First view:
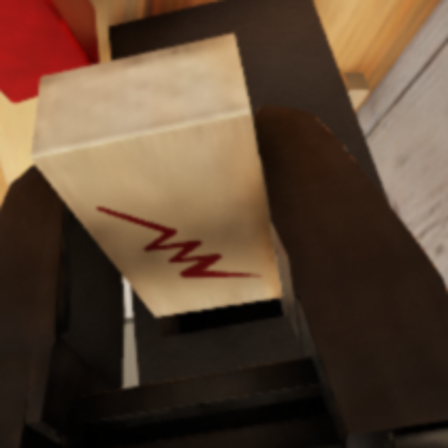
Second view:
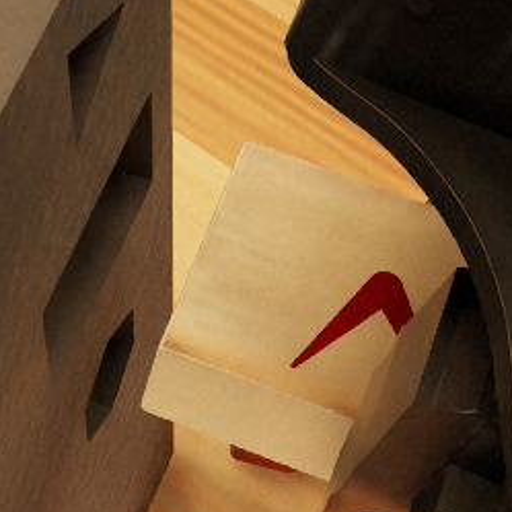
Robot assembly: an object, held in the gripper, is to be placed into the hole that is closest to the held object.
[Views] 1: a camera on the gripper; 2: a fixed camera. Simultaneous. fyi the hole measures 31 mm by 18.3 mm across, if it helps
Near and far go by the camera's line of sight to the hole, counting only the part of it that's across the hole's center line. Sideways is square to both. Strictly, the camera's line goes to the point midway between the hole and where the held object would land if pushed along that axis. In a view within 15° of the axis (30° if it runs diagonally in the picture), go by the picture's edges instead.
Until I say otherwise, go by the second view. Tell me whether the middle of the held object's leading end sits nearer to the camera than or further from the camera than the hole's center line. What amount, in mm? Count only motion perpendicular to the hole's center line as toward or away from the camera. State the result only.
nearer, 0.1 mm
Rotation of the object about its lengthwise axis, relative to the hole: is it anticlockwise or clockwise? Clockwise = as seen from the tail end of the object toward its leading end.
clockwise
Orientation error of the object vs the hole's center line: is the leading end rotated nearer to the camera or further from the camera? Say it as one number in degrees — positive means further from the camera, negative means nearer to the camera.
-7
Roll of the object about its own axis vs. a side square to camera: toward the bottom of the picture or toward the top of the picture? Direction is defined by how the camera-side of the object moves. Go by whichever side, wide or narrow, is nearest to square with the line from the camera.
up
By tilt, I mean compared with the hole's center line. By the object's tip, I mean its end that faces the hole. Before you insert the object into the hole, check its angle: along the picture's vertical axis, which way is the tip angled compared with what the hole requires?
Up
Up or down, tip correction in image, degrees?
Down 2°
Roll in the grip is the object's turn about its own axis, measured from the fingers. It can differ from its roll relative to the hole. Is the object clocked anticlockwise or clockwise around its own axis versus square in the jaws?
clockwise
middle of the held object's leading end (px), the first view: (214,276)
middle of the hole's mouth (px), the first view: (218,288)
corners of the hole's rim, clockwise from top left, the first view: (153,264), (273,242), (290,314), (162,337)
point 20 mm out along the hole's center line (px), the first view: (208,264)
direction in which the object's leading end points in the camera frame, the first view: [0.21, 0.56, 0.80]
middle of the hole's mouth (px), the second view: (101,243)
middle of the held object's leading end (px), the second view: (189,273)
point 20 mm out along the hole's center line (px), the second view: (272,298)
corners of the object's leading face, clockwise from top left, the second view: (241,137), (221,210), (137,409), (154,344)
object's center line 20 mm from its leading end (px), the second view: (365,338)
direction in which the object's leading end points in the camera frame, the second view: [-0.91, -0.35, 0.21]
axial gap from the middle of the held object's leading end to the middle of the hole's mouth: 10.5 mm
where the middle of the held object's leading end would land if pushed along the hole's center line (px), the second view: (100,244)
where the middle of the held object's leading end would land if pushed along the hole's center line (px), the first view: (219,288)
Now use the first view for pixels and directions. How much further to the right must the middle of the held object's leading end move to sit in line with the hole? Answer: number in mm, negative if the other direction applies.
-0.2
